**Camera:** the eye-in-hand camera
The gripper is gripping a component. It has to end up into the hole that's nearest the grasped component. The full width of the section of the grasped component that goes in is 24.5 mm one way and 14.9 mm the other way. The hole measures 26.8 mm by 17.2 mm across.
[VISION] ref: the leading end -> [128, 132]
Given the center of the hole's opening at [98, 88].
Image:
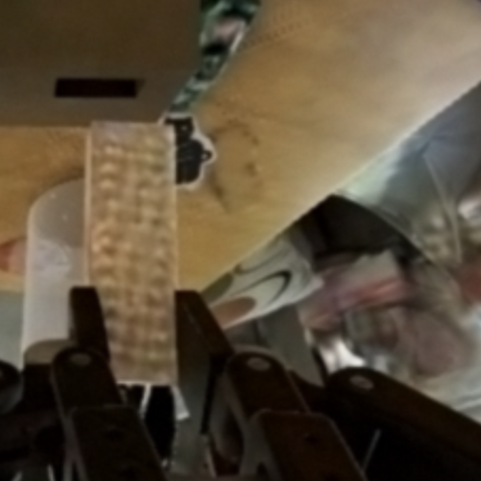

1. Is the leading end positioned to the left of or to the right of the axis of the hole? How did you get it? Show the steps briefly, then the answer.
Leading end at [128, 132], hole at [98, 88]
Gap along the axis ≈ 14.4 mm
Pushed straight in, it lands at [128, 86]
Its miss has a component of 30.4 px right
Scale that way ≈ 3.29 px/mm
Offset = 30.4 / 3.29 = 9.2 mm
=> Right
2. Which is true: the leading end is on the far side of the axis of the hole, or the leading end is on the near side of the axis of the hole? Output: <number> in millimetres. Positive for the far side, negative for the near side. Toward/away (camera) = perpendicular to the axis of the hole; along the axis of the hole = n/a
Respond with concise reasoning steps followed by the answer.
Leading end at [128, 132], hole at [98, 88]
Gap along the axis ≈ 14.4 mm
Pushed straight in, it lands at [128, 86]
Its miss has a component of 1.3 px to the near side
Scale that way ≈ 1.12 px/mm
Offset = 1.3 / 1.12 = 1.2 mm
=> -1.2
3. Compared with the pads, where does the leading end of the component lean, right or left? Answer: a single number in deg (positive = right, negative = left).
1
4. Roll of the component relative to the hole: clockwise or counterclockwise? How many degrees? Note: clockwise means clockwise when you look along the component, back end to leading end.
Clockwise, 1°
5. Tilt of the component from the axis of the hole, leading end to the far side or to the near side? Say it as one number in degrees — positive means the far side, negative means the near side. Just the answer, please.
10
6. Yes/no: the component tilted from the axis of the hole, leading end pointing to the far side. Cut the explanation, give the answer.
Yes
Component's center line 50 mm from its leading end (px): [128, 294]
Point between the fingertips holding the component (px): [129, 319]
